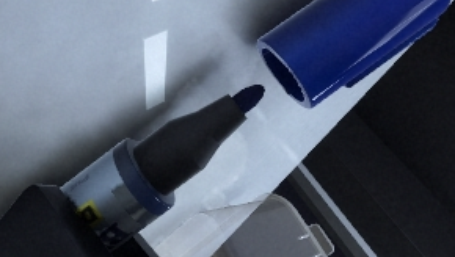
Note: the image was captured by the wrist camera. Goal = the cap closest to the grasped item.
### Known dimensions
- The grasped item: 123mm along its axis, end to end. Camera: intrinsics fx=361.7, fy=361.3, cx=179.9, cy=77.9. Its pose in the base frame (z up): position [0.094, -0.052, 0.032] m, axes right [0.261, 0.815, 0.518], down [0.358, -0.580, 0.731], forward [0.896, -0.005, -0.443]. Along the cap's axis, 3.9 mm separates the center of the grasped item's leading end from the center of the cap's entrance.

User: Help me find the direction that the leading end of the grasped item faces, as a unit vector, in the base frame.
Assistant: [-0.08, 1.00, 0.00]
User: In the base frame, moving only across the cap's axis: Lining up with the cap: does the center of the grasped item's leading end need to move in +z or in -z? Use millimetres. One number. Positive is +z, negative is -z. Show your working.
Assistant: Move down in the image ≈ 0.3 mm, along [0.30, 0.00, 0.95]
Move away from the camera ≈ -3.1 mm, along [0.95, 0.00, -0.30]
z: 0.3 × 0.95 + -3.1 × -0.3 = 1.2 mm
Answer: 1.2
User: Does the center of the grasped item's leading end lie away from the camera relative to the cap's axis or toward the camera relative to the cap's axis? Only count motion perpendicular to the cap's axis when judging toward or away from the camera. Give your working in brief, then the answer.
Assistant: Leading end at [264, 86], cap at [282, 74]
Gap along the axis ≈ 3.9 mm
Pushed straight in, it lands at [278, 75]
Its miss has a component of 3.3 px away from the camera
Scale that way ≈ 1.06 px/mm
Offset = 3.3 / 1.06 = 3.1 mm
Answer: Away
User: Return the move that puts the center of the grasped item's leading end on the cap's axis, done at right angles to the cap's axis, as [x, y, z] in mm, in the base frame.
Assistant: [-2.9, 0.0, 1.2]
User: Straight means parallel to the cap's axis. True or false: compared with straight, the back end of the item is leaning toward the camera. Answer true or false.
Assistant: false
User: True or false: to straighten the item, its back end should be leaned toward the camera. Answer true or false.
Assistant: true
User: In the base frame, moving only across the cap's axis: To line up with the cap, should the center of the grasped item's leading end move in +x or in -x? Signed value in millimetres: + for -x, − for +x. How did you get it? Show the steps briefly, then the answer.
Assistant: Move down in the image ≈ 0.3 mm, along [0.30, 0.00, 0.95]
Move away from the camera ≈ -3.1 mm, along [0.95, 0.00, -0.30]
x: 0.3 × 0.3 + -3.1 × 0.95 = -2.9 mm
Answer: 2.9
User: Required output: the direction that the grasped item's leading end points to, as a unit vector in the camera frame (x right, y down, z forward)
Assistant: [0.79, -0.61, -0.08]
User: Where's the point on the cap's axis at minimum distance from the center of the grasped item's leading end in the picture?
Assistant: [266, 85]
